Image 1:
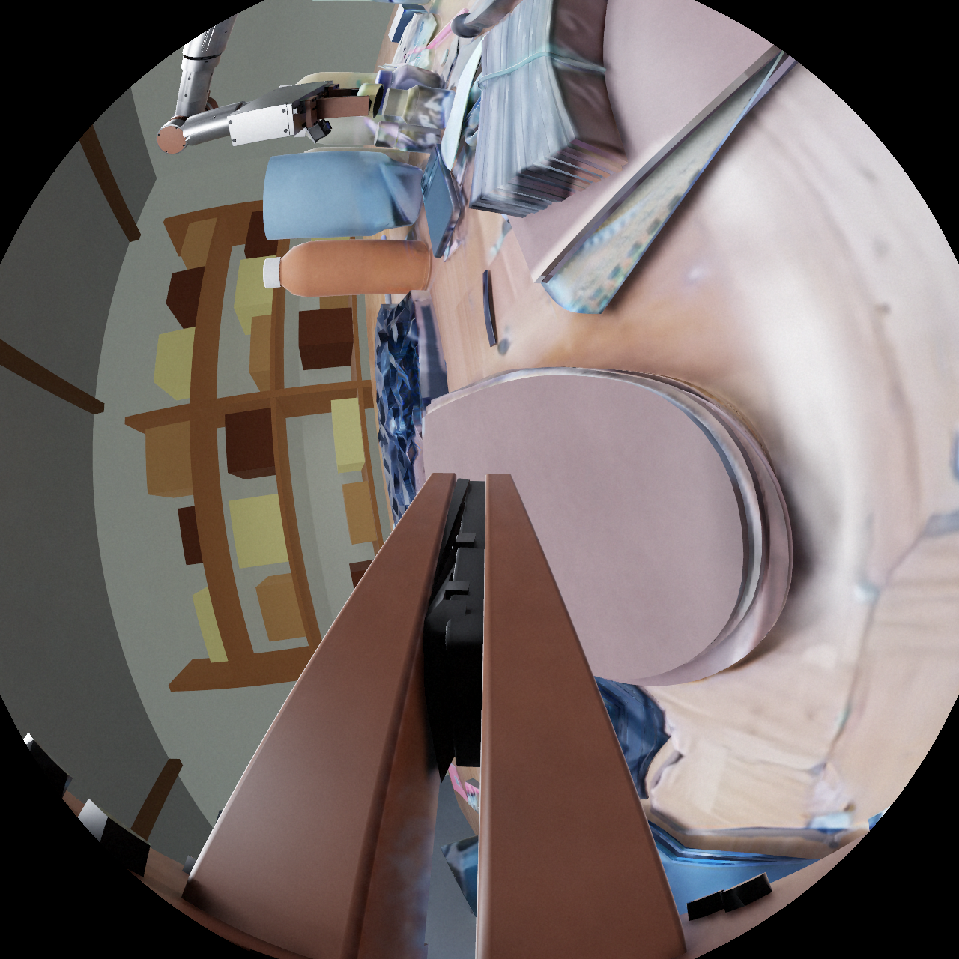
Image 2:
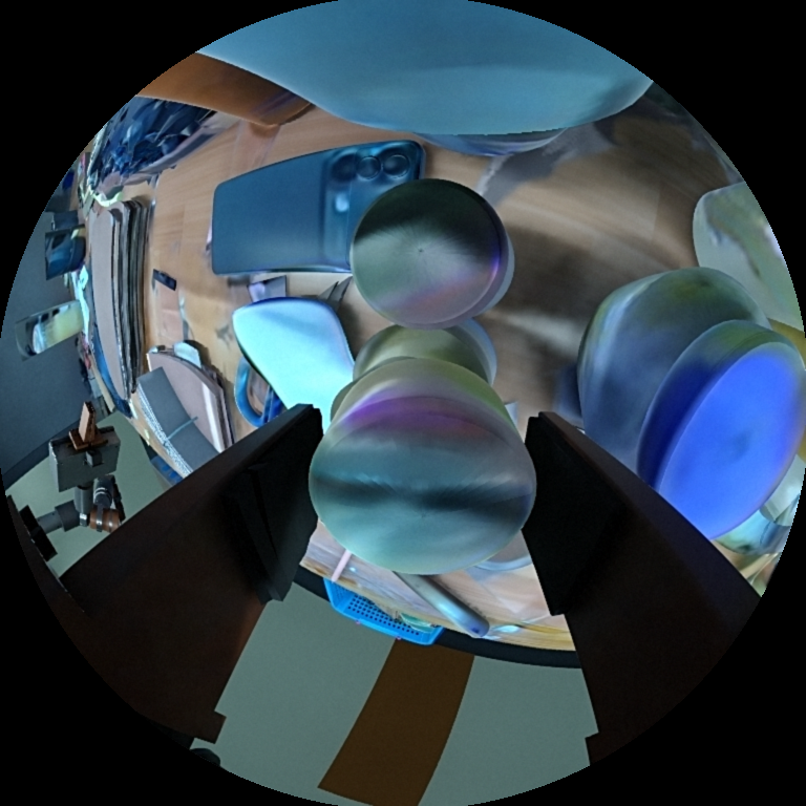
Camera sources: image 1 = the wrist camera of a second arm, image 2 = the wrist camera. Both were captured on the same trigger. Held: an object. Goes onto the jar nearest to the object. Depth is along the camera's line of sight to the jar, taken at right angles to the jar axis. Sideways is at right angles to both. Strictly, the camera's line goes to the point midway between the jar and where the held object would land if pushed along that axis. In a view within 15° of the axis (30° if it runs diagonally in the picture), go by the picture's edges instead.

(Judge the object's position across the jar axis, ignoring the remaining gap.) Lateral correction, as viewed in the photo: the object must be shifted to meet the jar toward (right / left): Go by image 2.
Left
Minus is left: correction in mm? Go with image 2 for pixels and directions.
-11 mm
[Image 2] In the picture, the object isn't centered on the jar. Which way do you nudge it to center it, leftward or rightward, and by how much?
Leftward, 11 mm
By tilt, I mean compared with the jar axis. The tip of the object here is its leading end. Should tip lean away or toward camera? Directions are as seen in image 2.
toward
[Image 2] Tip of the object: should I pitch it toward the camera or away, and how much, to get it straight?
Toward, 9°
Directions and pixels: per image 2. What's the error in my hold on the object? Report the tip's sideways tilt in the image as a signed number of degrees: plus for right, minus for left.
-13°
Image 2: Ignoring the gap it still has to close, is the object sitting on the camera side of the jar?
Yes
